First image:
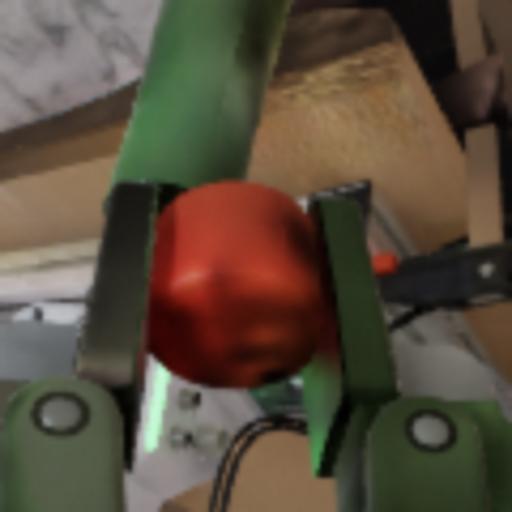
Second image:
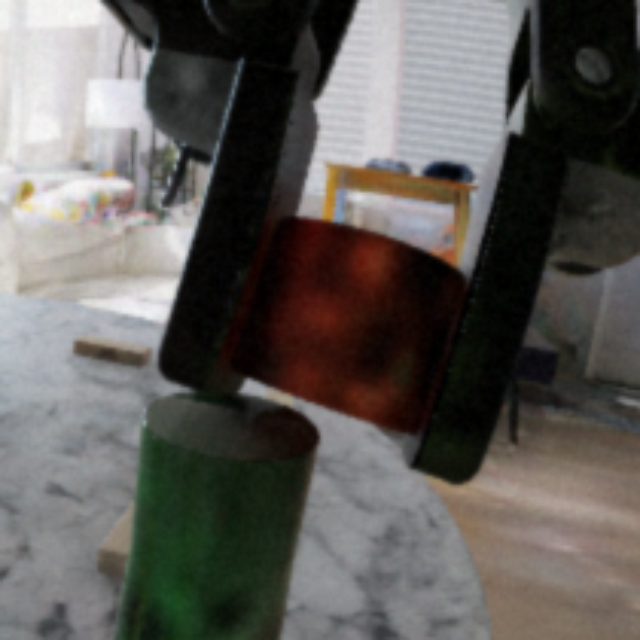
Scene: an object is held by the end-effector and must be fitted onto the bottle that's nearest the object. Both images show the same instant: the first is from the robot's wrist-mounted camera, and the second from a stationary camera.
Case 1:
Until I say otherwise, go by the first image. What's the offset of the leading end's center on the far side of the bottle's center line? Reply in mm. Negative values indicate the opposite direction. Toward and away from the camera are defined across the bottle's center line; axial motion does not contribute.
-3.8
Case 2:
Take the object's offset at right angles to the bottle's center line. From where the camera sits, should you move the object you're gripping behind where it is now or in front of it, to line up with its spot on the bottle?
Behind
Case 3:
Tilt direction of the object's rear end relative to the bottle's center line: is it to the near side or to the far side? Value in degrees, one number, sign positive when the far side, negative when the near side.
-16
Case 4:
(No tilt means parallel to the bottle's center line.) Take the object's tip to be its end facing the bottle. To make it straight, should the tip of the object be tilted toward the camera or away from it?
The tip should be tilted 16° toward the camera.
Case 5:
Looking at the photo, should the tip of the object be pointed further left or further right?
It should be pointed further right.
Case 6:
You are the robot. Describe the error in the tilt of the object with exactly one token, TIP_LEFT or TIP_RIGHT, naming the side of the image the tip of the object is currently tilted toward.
TIP_LEFT
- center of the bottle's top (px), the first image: (168, 223)
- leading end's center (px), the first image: (234, 245)
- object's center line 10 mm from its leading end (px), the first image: (235, 293)
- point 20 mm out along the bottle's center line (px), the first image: (140, 336)
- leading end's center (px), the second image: (328, 400)
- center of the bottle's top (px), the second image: (231, 421)
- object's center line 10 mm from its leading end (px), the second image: (354, 318)
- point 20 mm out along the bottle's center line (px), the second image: (251, 252)
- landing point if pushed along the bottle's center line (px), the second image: (322, 431)
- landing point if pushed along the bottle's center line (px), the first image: (238, 224)
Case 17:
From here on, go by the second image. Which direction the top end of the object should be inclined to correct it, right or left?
It should be inclined to the left.
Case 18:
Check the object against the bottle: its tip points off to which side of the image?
Left
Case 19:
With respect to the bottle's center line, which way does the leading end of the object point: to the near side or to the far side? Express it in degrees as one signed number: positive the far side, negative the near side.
-15
